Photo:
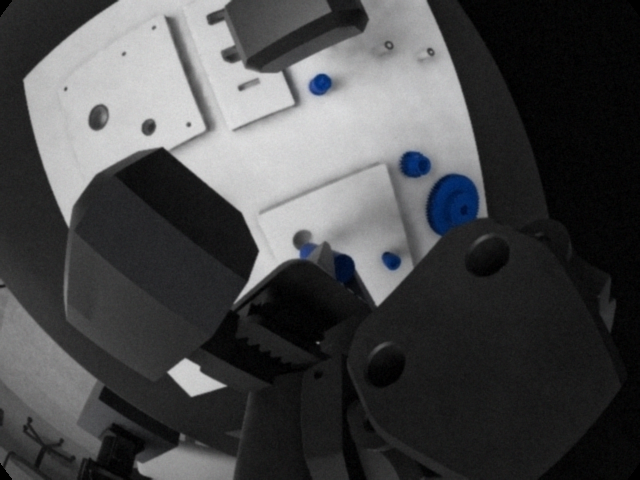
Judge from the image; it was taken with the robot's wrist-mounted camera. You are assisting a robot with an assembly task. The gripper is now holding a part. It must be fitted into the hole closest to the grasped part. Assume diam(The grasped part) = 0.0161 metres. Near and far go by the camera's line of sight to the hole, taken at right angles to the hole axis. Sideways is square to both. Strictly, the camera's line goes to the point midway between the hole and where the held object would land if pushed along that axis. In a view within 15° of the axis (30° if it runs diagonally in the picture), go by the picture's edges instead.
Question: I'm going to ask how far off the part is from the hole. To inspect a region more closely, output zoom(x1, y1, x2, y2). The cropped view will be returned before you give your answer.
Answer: zoom(260, 210, 360, 310)
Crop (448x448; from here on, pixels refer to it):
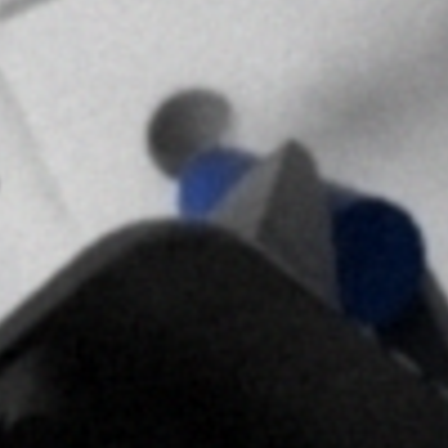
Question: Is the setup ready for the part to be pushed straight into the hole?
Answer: No. Swing the part's back end 13.5 degrees to the left and 5.2 degrees away from the viewer, pivoting on its leading end. Move the part 4 mm toward the viewer. Then push it straight in.
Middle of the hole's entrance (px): (196, 136)
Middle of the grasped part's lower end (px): (225, 197)
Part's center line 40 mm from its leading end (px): (336, 250)
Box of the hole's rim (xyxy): [147, 88, 245, 183]
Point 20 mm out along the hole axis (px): (217, 177)
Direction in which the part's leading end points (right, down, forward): [-0.38, -0.12, 0.92]
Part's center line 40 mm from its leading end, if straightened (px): (283, 310)
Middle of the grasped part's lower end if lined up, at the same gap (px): (216, 173)
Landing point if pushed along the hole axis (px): (205, 159)
